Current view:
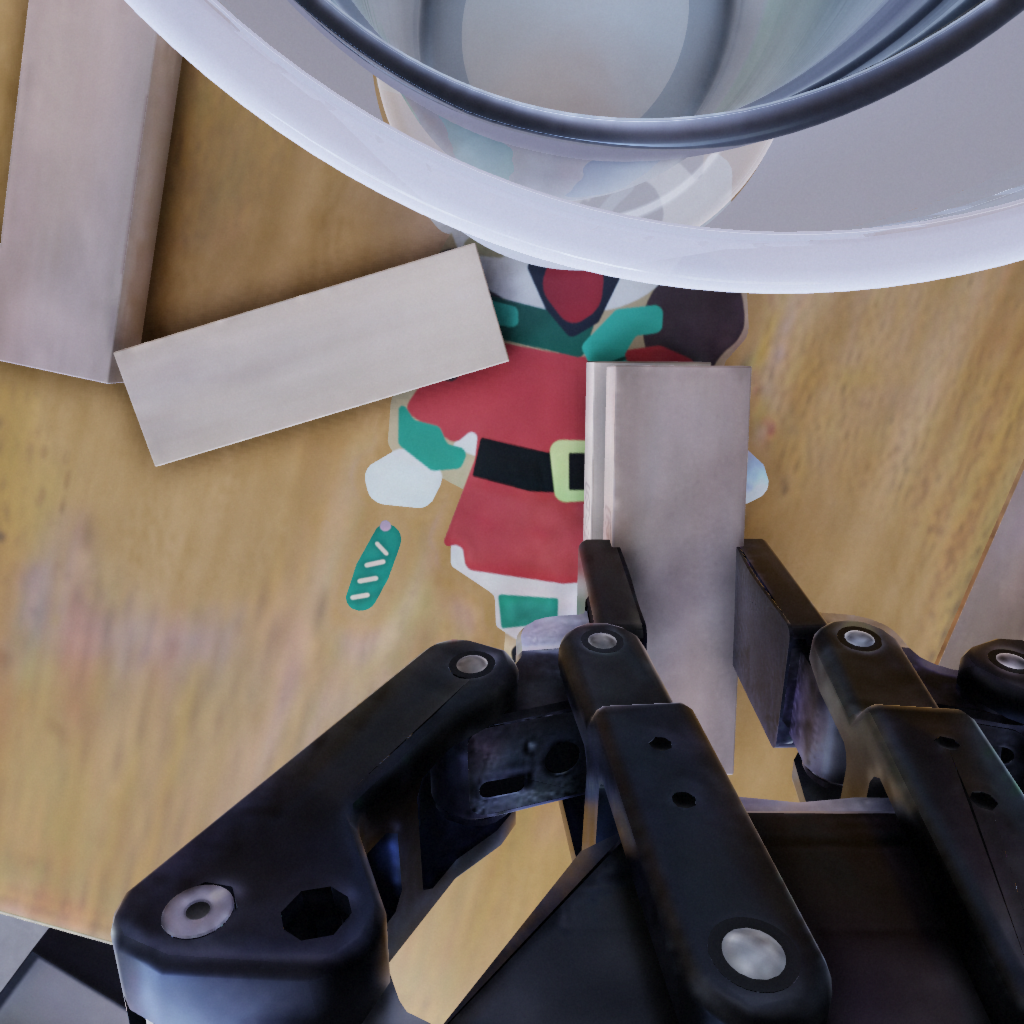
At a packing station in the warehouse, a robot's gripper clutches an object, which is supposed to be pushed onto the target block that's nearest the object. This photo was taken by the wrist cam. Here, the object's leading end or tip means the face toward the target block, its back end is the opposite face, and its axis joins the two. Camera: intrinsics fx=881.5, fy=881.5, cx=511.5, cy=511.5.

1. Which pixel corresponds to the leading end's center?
[663, 561]
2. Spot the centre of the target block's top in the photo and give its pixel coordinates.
[647, 544]
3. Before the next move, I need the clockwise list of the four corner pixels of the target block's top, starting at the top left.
[592, 359], [713, 360], [697, 715], [584, 715]
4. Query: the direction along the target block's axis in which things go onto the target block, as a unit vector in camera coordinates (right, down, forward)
[-0.02, -0.17, 0.98]
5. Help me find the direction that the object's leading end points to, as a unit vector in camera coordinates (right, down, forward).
[-0.01, -0.15, 0.99]
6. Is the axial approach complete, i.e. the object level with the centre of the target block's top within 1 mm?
No
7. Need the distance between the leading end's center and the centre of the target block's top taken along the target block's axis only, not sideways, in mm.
11.5 mm
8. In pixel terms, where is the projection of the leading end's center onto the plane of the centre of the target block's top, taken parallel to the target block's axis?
[652, 549]
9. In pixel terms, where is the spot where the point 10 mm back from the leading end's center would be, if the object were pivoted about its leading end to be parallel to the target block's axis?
[673, 573]
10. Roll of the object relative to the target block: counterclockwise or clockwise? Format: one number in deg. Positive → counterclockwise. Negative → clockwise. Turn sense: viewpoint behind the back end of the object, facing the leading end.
0
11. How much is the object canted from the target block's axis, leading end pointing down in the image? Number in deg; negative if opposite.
1
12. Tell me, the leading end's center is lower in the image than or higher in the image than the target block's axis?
Lower
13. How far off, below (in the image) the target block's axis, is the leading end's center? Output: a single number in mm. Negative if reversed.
1.1
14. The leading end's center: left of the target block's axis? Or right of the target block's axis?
Right
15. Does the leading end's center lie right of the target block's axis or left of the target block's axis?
Right
